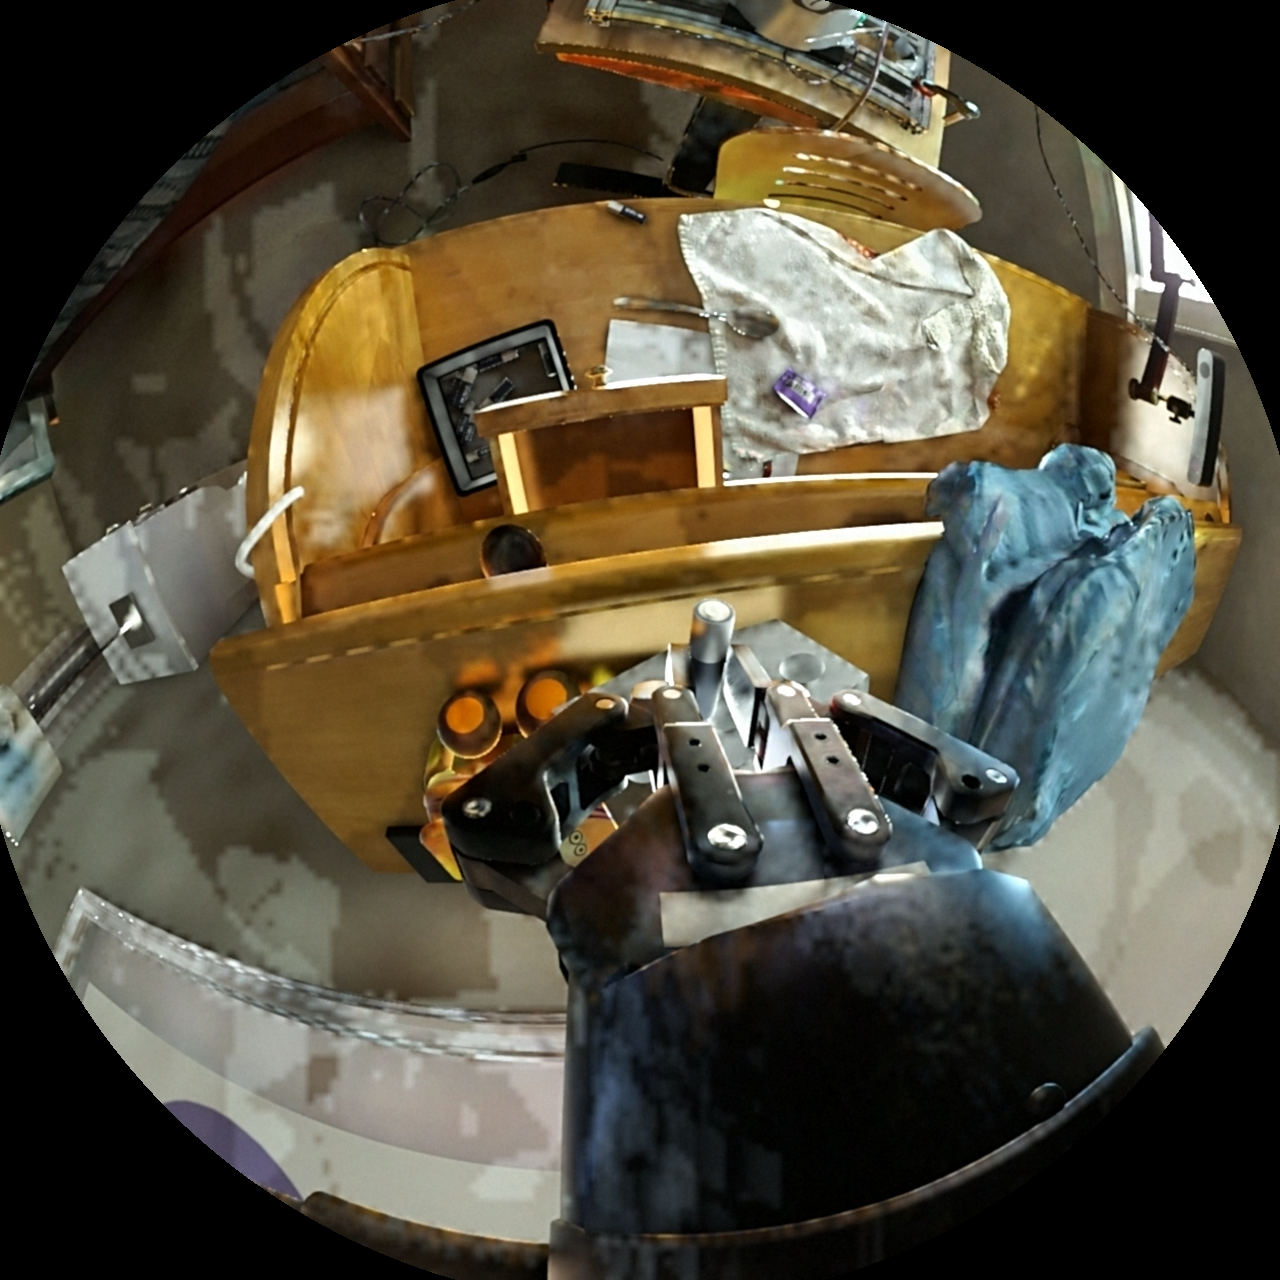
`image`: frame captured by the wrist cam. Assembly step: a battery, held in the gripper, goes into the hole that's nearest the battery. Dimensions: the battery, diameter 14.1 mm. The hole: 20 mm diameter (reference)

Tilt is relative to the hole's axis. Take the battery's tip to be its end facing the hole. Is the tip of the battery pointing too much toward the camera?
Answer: No
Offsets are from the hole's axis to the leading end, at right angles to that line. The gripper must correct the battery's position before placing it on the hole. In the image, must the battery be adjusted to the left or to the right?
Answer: To the right
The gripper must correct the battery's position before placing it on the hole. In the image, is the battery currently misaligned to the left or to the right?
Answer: To the left
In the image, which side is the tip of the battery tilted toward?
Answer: Left
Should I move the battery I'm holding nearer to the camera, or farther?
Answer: I should move it nearer.
